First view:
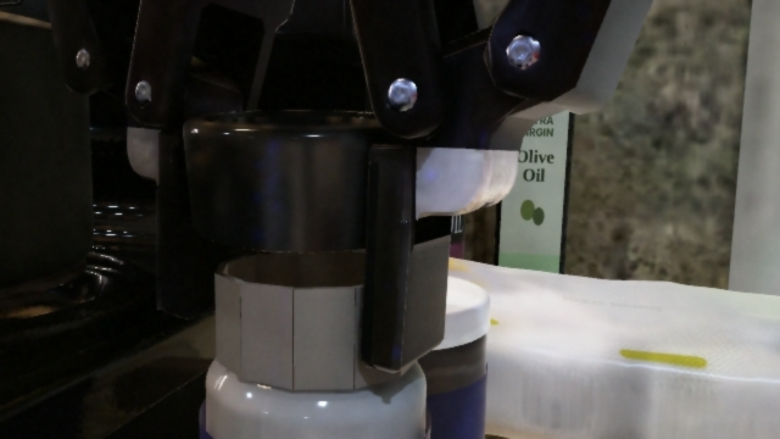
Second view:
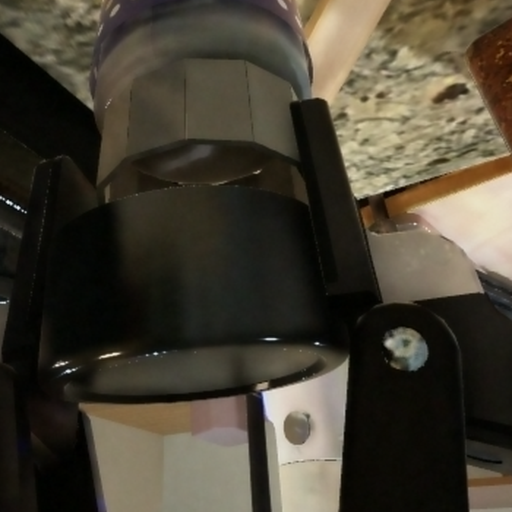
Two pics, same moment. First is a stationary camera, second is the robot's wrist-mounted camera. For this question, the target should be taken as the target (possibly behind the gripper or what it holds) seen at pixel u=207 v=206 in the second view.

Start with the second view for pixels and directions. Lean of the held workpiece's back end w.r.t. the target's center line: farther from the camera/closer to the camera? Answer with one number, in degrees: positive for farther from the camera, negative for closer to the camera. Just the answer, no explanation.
6
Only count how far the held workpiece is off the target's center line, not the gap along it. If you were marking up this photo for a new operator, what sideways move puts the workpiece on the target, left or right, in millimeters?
Right, 3.2 mm
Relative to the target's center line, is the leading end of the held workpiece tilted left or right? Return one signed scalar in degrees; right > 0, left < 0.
-3
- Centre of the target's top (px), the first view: (319, 266)
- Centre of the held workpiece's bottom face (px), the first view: (311, 225)
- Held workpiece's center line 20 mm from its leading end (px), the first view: (306, 123)
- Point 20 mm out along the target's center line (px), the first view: (319, 163)
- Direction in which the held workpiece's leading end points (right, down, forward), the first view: [0.02, 0.97, 0.22]
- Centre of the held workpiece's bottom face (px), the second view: (189, 245)
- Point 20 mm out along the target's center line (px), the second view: (210, 318)
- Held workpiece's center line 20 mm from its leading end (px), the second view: (197, 373)
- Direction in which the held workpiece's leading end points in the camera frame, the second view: [-0.06, -0.84, 0.54]
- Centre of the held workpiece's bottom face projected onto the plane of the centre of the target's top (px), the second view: (189, 205)
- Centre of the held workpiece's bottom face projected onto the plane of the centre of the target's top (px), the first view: (311, 263)
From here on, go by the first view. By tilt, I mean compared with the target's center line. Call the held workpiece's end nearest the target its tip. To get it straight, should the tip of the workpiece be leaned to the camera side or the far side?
Lean it 6° to the camera side.
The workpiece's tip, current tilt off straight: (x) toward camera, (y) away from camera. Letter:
y
